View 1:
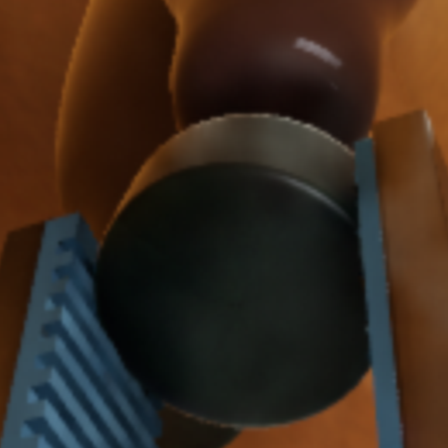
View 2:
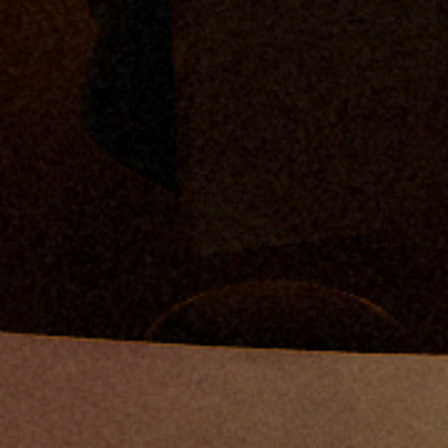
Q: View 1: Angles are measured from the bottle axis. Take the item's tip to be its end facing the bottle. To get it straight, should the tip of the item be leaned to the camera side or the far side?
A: Lean it 13° to the camera side.

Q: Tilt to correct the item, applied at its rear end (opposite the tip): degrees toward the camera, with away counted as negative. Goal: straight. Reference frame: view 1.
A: -13°

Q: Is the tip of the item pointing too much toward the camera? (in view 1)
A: No

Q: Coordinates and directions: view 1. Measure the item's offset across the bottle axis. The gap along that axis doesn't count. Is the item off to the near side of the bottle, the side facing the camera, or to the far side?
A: far

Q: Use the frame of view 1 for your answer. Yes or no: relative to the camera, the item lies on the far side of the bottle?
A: Yes

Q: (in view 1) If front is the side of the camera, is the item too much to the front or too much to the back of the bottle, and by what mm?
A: Too much to the back, 3 mm.

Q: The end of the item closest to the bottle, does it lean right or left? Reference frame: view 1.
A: It leans right.
